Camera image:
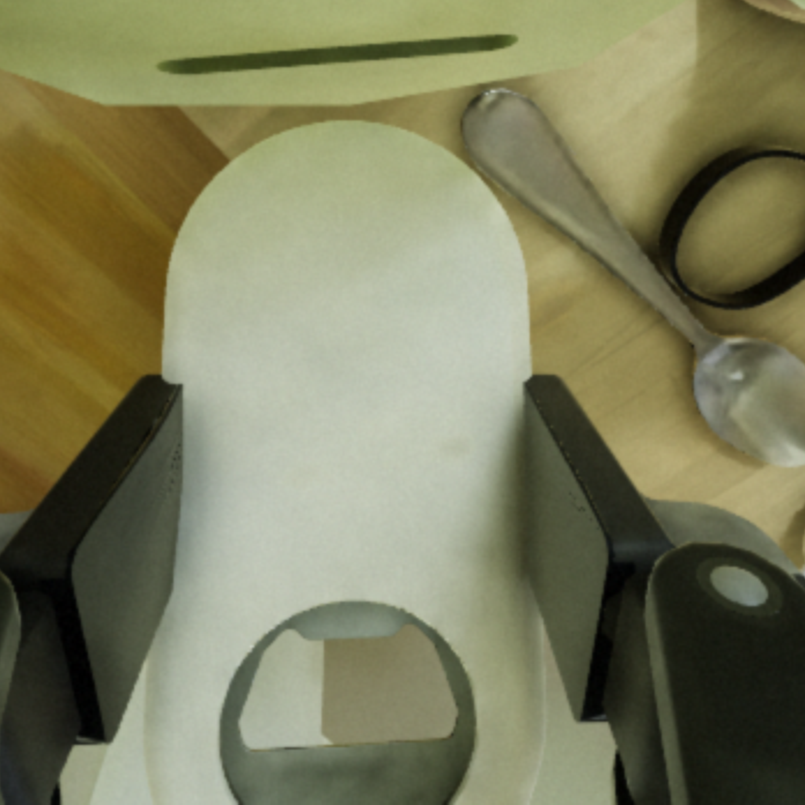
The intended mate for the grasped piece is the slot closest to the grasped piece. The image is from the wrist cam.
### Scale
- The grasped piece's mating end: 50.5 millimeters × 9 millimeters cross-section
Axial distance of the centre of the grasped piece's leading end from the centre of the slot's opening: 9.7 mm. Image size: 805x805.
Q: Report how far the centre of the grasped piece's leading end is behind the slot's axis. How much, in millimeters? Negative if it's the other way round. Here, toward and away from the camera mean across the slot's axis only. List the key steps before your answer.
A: Leading end at [351, 124], slot at [340, 55]
Gap along the axis ≈ 9.7 mm
Pushed straight in, it lands at [344, 55]
Its miss has a component of 0.9 px away from the viewer
Scale that way ≈ 1.55 px/mm
Offset = 0.9 / 1.55 = 0.6 mm
Answer: 0.6

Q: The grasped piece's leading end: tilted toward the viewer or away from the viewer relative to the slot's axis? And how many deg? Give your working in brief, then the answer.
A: If it were straight, the grasped piece would be seen about 84° from end-on
It's seen about 63° from end-on
Its rear end leans 84 - 63 = 21° toward the viewer, so its leading end points away from the viewer
Answer: Away, 21°

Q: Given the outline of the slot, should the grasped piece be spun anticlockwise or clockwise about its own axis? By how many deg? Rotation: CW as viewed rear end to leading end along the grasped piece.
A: Anticlockwise, 1°
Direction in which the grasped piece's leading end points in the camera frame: [-0.02, -0.98, 0.18]
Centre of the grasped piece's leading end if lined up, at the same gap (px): [348, 124]
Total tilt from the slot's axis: 21°
